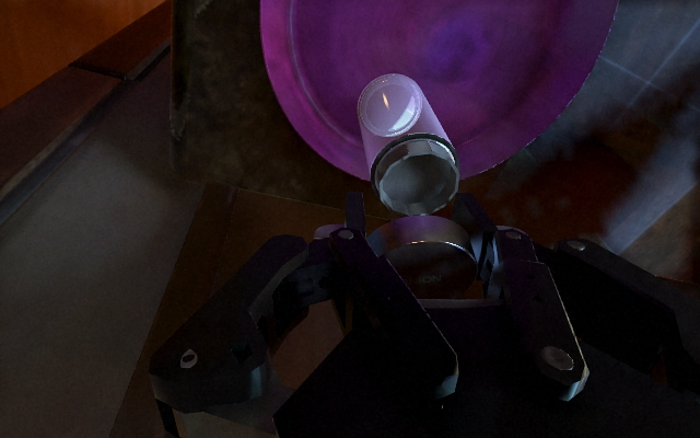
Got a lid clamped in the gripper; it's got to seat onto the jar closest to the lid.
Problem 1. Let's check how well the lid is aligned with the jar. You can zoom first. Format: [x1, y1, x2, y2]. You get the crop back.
[270, 80, 510, 320]
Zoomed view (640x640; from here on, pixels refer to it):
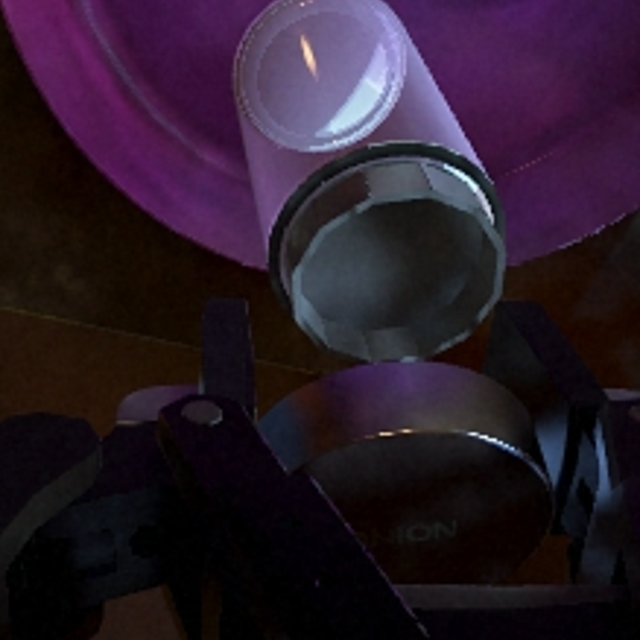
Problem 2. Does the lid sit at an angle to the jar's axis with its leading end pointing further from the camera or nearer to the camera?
Nearer
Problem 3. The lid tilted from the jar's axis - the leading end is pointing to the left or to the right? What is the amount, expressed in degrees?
Right, 4 deg
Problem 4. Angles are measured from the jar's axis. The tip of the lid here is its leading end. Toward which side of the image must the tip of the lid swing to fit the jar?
Left
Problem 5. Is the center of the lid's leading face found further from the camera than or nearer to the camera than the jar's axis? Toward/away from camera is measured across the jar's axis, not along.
Further
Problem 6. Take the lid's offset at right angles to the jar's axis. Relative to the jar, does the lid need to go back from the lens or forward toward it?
Forward toward the lens, 2.9 mm.
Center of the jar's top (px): [399, 284]
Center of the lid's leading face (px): [385, 463]
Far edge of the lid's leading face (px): [415, 541]
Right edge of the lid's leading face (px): [534, 428]
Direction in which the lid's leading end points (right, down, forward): [-0.02, -0.71, 0.70]
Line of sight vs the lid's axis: 52 deg
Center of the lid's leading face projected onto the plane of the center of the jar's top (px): [344, 316]
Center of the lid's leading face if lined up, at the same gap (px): [451, 429]
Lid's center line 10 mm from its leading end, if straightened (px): [400, 514]
